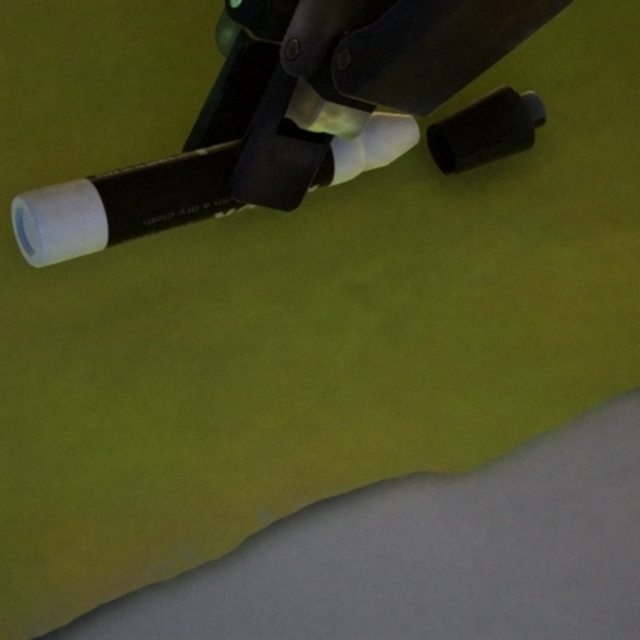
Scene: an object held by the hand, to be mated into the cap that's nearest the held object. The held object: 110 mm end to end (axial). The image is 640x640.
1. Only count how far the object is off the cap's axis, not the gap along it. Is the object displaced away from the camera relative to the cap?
Yes

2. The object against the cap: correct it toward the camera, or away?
toward the camera

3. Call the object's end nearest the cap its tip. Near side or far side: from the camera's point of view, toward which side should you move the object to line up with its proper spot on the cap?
Near side

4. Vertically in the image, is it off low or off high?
High

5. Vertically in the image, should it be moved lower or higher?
Lower

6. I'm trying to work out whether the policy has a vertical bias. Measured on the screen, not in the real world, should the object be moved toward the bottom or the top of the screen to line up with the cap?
Bottom

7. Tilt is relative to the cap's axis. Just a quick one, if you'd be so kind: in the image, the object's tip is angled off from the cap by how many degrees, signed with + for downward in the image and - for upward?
+8°

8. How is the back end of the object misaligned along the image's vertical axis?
Tilted up

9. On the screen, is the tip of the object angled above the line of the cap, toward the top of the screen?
No

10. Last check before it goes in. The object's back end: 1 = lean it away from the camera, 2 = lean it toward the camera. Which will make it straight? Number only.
1

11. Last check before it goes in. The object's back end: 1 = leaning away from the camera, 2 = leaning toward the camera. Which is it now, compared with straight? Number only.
2
